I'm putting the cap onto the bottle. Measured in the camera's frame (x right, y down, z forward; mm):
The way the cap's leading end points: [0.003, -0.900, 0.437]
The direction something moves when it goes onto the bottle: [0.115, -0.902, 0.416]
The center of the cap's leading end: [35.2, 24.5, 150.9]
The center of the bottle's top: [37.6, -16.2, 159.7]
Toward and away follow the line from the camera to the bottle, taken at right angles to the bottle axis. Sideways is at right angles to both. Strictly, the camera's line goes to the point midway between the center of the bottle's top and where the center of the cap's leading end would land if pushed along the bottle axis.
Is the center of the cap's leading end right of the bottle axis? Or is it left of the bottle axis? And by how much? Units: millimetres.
0 mm

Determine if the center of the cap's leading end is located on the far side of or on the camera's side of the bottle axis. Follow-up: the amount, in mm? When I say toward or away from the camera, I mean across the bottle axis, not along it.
Far side, 9 mm

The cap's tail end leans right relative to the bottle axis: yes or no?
Yes
